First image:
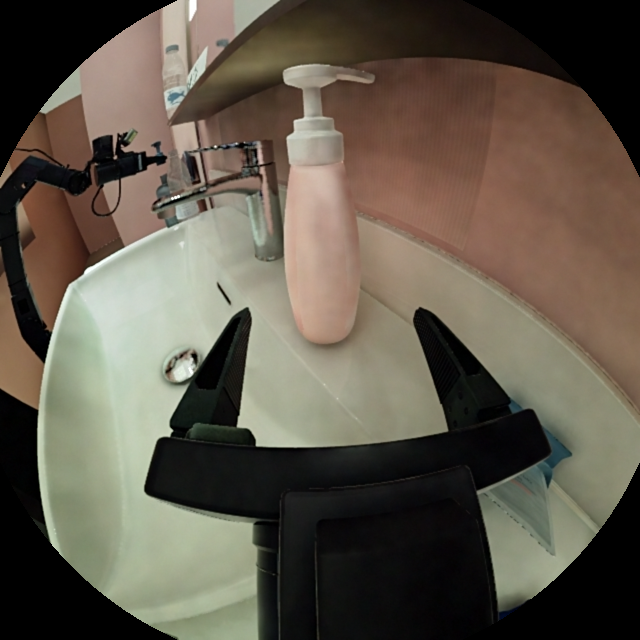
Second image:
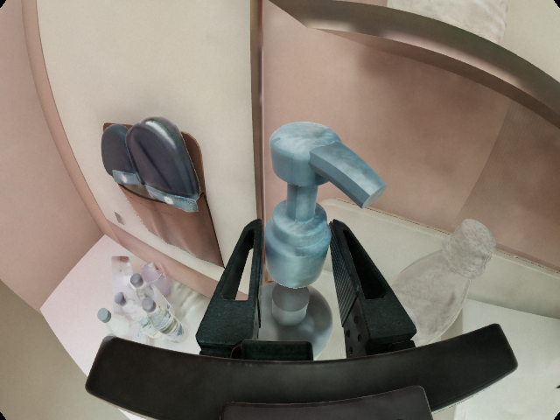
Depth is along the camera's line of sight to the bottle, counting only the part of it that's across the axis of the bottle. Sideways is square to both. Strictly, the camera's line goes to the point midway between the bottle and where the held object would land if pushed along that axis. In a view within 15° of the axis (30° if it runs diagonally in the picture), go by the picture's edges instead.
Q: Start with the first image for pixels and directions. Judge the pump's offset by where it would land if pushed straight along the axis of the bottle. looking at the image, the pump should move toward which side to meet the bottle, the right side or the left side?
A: the left side
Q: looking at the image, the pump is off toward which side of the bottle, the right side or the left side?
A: the right side
